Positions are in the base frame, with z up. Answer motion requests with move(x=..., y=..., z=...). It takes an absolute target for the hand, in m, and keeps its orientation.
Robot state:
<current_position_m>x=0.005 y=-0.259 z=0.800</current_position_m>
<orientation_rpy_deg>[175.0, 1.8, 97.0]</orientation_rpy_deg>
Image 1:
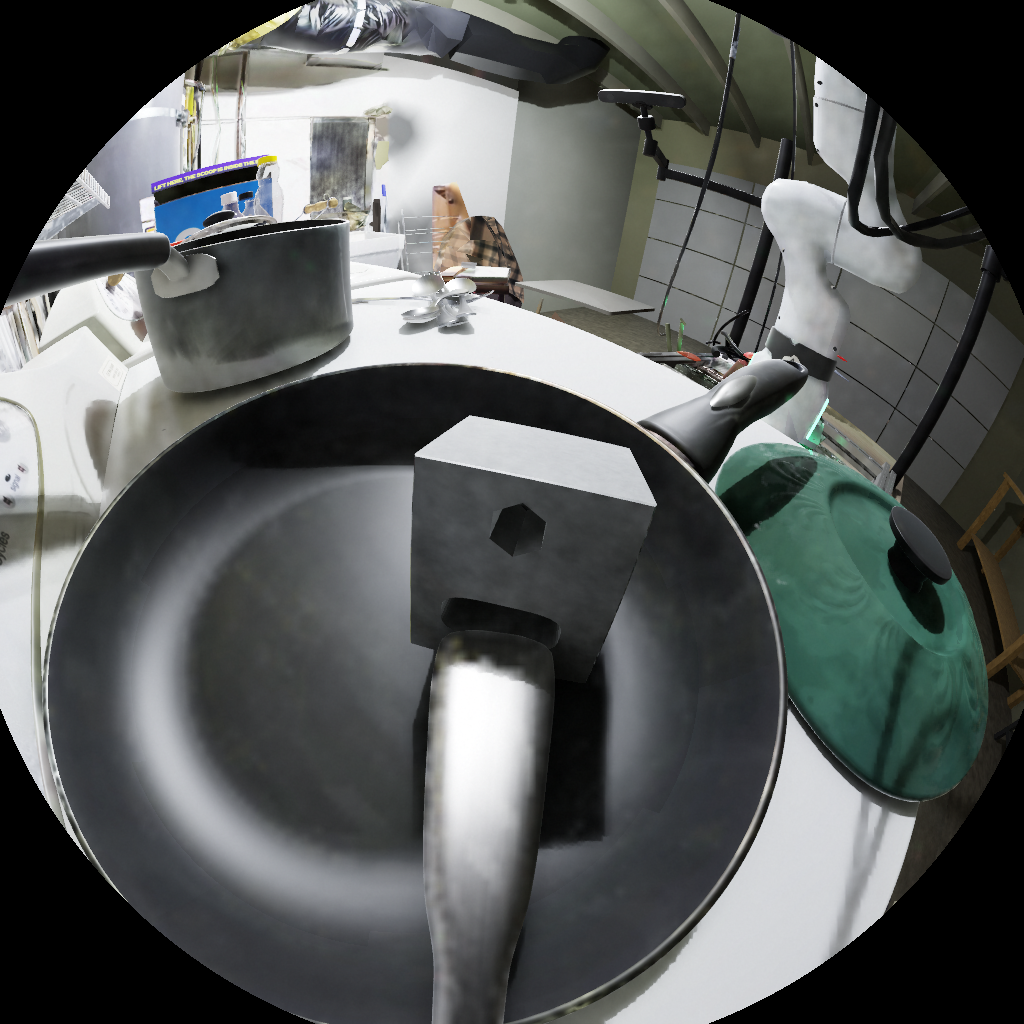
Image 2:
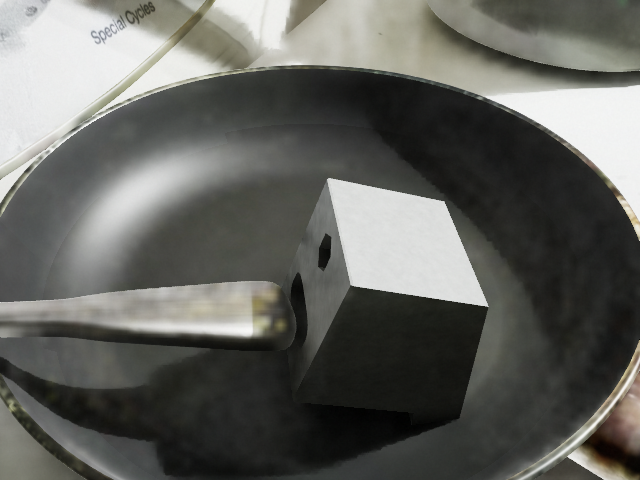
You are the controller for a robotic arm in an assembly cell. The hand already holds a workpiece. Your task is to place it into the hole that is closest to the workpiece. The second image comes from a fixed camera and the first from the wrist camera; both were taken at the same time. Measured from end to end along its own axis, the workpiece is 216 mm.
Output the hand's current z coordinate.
0.800
